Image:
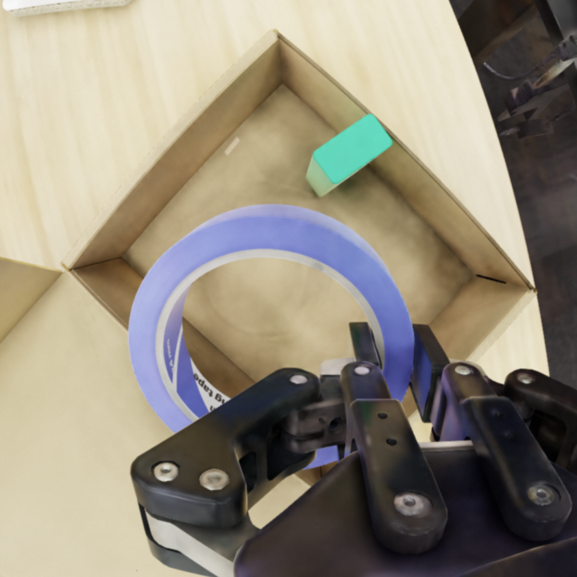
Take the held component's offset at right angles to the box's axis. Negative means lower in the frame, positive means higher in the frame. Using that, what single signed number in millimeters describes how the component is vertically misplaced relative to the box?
-19 mm
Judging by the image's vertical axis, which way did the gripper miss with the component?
Down
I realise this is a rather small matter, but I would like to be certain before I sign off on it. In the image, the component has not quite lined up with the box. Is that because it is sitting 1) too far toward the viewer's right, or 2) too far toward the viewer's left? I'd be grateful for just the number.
2
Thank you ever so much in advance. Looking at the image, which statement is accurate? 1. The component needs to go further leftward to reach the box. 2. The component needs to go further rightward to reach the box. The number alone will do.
2
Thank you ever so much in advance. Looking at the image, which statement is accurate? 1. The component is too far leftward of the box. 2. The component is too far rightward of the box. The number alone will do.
1
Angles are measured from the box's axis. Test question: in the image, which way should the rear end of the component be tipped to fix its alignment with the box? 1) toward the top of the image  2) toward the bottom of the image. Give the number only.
1
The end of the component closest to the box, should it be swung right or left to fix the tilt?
It should be swung left.
